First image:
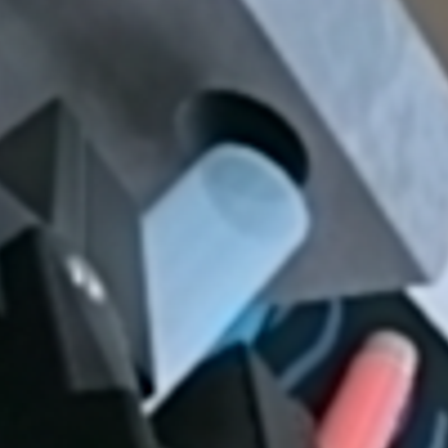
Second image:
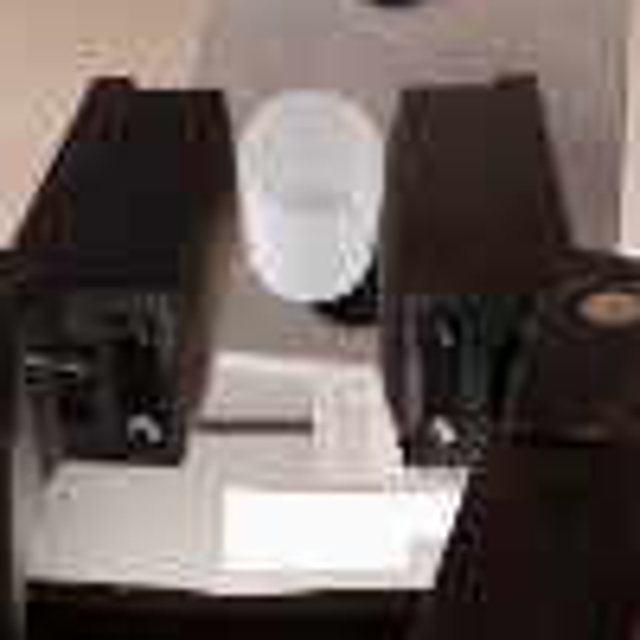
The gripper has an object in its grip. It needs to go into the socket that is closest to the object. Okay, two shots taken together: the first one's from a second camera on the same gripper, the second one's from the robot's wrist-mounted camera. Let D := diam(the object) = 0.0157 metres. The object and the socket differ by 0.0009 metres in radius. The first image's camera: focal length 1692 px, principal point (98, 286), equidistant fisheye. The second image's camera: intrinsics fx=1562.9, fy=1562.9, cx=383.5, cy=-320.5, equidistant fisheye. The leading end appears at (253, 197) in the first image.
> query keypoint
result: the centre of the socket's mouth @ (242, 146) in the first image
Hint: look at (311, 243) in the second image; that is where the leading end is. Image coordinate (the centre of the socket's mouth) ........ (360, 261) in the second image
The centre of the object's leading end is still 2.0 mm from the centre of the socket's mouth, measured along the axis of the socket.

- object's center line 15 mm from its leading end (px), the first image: (180, 275)
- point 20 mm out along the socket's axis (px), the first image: (168, 263)
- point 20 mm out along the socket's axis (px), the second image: (343, 230)
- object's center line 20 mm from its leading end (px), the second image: (311, 191)
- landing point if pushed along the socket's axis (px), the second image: (313, 246)
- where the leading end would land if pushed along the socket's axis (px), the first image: (260, 186)
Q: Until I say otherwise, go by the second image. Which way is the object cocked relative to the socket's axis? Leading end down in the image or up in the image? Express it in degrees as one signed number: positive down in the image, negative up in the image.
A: 7
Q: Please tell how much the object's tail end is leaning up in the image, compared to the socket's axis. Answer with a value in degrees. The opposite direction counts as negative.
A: 7
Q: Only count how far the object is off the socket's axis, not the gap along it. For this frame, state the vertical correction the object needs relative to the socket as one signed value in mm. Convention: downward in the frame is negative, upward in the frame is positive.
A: -2 mm
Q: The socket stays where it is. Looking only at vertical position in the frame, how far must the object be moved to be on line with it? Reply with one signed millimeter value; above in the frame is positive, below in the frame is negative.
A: -2 mm
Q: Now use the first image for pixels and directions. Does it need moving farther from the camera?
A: No.
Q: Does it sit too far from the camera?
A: Yes.
